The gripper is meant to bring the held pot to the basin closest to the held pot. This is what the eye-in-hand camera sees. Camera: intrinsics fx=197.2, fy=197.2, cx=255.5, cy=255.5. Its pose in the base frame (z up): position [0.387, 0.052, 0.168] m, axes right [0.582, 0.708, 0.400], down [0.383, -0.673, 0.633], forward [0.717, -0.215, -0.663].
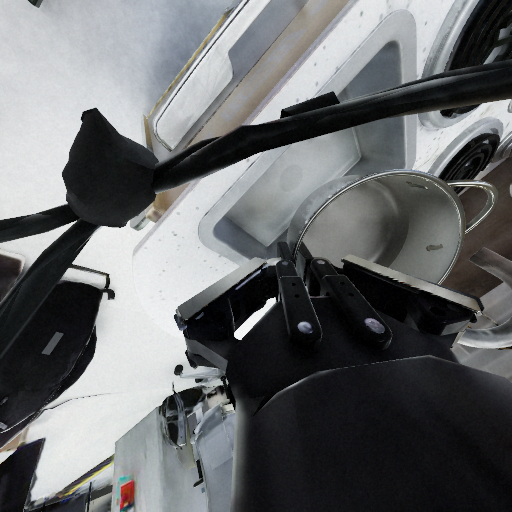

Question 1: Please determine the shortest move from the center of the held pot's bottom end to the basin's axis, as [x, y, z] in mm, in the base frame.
[-5.2, 17.5, 0.0]
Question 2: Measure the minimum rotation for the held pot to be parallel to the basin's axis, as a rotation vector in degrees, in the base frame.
[-4, 26, 0]
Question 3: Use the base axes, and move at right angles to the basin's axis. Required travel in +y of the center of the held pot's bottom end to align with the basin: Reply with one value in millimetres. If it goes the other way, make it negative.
17.5
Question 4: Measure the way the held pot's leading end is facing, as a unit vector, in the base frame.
[0.44, 0.07, -0.89]
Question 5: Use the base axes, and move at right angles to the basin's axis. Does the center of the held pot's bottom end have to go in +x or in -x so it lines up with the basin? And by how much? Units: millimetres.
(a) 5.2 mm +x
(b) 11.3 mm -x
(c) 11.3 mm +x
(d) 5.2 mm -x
d
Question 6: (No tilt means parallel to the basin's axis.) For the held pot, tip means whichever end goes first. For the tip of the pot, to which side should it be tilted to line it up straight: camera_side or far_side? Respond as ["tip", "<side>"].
["tip", "camera_side"]
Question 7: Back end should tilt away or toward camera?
away
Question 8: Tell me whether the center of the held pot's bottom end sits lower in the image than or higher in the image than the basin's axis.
lower
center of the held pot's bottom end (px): [340, 235]
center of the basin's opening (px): [321, 198]
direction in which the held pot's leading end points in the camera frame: [-0.05, -0.44, 0.89]
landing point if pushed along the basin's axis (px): [311, 211]
